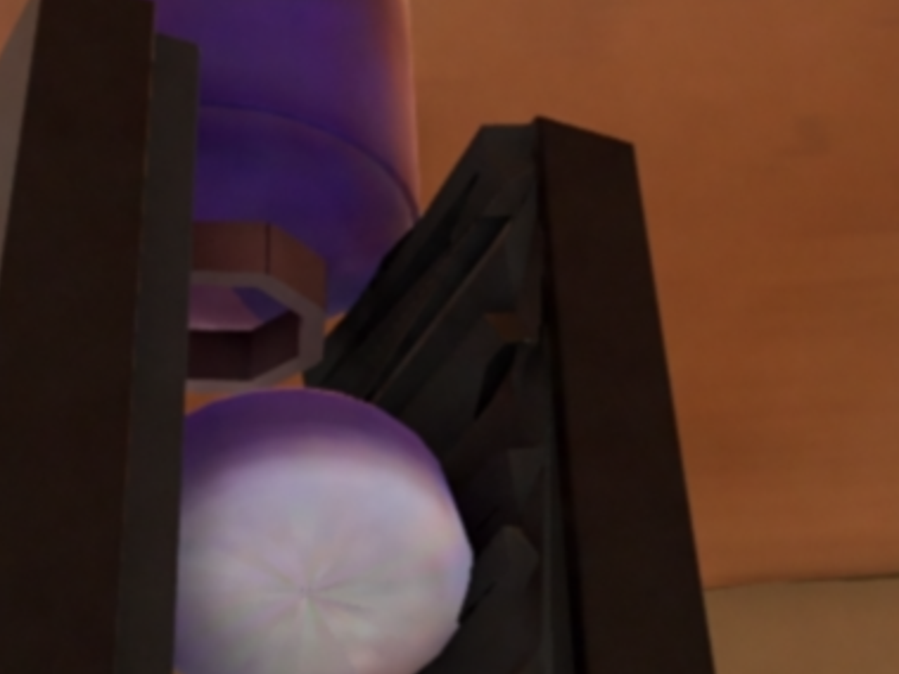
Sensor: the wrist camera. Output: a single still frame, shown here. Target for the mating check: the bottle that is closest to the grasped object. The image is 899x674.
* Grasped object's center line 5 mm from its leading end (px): [298, 567]
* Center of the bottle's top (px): [219, 334]
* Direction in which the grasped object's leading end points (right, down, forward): [-0.18, -0.42, 0.89]
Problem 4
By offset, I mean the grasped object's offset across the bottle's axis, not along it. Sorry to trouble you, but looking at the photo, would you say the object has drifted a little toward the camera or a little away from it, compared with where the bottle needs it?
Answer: toward
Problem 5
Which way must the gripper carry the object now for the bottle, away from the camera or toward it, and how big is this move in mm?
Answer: Away from the camera, 10.0 mm.
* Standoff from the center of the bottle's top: 17.9 mm
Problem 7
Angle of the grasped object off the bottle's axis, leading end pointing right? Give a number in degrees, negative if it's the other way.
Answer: -8
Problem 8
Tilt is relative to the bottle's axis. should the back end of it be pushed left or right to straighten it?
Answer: left
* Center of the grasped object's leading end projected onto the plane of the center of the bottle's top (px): [286, 234]
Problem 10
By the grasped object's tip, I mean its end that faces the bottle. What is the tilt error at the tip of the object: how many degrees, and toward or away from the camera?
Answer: 21° away from the camera
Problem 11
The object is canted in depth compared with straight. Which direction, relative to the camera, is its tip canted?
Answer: Away from the camera
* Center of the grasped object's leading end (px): [284, 506]
